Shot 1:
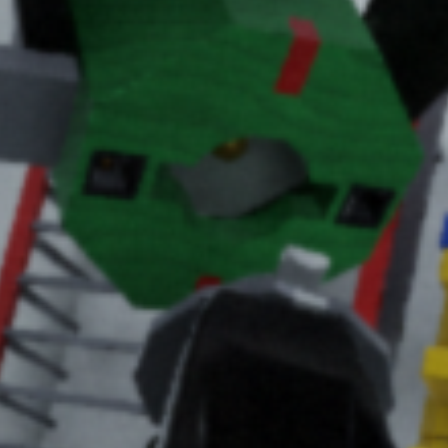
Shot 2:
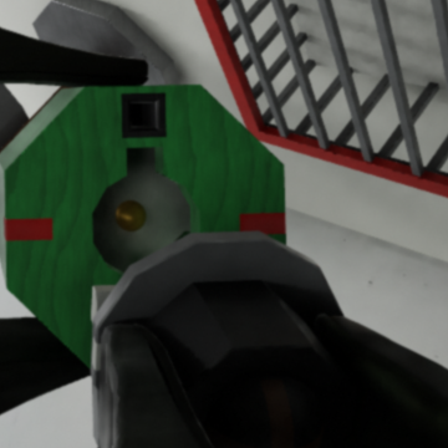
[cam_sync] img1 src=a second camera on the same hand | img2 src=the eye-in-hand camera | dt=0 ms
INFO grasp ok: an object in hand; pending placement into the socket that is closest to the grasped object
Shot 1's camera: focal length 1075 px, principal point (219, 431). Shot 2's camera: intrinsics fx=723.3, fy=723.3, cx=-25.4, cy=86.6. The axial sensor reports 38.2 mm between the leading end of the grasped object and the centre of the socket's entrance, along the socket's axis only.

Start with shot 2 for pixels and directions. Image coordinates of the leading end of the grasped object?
(186, 295)
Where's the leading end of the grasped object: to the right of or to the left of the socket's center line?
Left
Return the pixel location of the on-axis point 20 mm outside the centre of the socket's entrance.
(170, 244)
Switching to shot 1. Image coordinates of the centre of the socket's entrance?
(245, 191)
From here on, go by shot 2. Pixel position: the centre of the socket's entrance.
(145, 227)
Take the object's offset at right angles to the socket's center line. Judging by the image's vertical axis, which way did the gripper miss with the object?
Down
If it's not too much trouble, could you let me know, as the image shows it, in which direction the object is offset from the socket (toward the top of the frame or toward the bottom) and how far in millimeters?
Toward the bottom of the frame, 6 mm
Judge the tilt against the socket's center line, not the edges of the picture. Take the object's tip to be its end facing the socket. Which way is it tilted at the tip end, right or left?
left
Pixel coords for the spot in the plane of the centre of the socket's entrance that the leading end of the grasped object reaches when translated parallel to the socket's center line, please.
(135, 251)
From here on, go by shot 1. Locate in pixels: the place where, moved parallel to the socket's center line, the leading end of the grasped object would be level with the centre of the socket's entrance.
(222, 176)
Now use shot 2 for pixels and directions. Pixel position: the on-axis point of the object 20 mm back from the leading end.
(229, 369)
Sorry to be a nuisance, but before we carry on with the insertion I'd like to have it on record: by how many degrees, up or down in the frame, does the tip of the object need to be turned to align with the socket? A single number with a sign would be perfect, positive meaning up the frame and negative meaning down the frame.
-18°
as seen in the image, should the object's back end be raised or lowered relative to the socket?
it should be raised.
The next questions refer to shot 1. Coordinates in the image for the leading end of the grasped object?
(270, 322)
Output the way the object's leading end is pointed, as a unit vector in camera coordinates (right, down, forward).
[0.10, -0.74, 0.66]
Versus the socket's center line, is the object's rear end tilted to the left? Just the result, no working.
Yes
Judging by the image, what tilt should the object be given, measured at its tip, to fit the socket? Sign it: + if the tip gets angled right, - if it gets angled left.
-16°
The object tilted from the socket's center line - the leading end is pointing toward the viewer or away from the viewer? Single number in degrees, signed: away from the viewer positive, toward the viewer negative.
9
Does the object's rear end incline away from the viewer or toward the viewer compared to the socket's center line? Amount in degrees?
9° toward
